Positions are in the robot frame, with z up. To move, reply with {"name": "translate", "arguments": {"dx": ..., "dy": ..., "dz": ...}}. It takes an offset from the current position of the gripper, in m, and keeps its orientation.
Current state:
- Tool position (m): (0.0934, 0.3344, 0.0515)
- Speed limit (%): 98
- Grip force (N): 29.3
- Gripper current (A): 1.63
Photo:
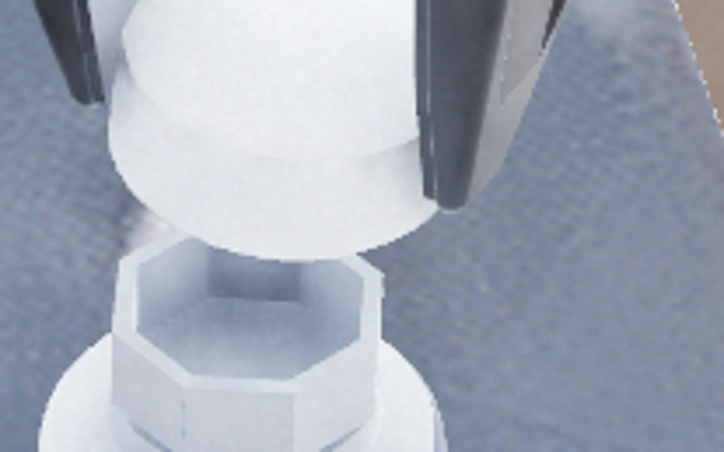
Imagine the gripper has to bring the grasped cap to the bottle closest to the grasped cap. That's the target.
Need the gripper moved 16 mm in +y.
{"name": "translate", "arguments": {"dx": 0.0000, "dy": 0.0160, "dz": 0.0000}}
